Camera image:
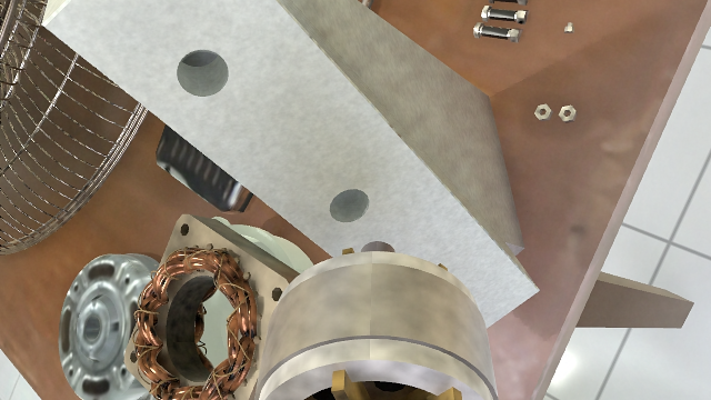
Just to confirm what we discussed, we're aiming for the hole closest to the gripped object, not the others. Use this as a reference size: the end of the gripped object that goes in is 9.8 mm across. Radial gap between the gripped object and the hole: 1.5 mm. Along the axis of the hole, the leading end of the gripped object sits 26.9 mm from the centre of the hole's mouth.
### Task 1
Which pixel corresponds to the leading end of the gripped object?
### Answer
(377, 254)
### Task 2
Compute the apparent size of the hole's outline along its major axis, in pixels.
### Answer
41 px
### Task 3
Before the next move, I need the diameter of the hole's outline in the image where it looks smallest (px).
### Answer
31 px
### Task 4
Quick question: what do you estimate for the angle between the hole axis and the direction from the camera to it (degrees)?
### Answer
40°
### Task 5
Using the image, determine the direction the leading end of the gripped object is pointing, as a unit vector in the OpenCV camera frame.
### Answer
[0.04, -0.60, 0.80]
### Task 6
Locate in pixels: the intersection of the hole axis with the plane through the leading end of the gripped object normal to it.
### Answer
(375, 262)
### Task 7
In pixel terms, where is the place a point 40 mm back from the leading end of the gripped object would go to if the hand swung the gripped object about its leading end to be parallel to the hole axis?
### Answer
(430, 366)
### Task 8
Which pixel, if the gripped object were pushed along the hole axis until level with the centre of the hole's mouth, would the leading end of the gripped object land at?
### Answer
(351, 199)
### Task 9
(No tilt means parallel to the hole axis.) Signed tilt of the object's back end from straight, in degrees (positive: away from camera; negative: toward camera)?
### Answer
-6°
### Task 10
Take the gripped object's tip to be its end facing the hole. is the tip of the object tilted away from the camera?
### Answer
yes
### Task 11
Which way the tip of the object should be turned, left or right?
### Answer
It should be turned to the left.
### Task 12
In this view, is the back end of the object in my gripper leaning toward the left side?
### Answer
Yes
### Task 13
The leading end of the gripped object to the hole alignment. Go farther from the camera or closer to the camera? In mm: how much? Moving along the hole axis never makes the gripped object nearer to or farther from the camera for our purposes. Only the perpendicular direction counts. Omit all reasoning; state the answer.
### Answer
farther, 2.3 mm
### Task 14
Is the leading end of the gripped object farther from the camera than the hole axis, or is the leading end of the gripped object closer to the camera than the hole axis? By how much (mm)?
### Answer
closer, 2.3 mm
